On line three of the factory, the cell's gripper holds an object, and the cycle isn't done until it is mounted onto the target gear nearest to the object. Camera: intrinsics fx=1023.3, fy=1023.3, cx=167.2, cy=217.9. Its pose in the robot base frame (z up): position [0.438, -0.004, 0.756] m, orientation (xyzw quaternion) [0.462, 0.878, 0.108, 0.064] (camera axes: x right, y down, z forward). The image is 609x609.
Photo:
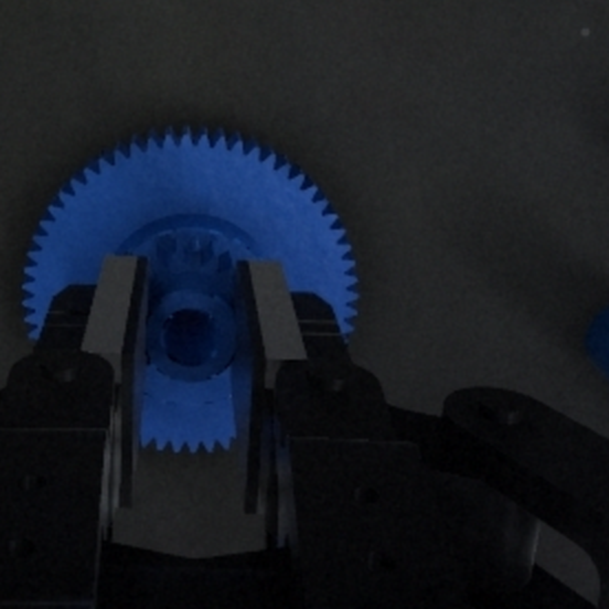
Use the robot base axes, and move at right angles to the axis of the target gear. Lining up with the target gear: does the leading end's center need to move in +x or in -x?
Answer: +x
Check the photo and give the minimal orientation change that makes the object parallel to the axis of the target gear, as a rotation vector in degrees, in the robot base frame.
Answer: [0, 1, 0]
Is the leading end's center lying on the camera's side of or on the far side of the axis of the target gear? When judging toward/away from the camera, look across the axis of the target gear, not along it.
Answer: camera's side
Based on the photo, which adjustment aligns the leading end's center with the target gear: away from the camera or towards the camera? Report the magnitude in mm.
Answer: away, 4.5 mm
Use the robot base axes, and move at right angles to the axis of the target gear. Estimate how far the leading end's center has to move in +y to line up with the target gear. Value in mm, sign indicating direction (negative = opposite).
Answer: +2.8
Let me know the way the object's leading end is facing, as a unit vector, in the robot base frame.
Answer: [0.02, 0.01, -1.00]
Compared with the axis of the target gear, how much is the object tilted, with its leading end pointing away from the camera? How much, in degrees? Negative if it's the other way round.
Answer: +1
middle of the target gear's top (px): (190, 319)
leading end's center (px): (188, 297)
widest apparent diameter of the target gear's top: 189 px
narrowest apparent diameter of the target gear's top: 177 px
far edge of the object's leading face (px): (190, 357)
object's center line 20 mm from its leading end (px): (190, 337)
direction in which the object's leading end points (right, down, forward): [0.00, -0.23, 0.97]
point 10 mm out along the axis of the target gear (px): (191, 340)
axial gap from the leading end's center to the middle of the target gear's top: 1.5 mm
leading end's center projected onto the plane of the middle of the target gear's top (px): (188, 294)
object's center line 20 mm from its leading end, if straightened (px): (189, 340)
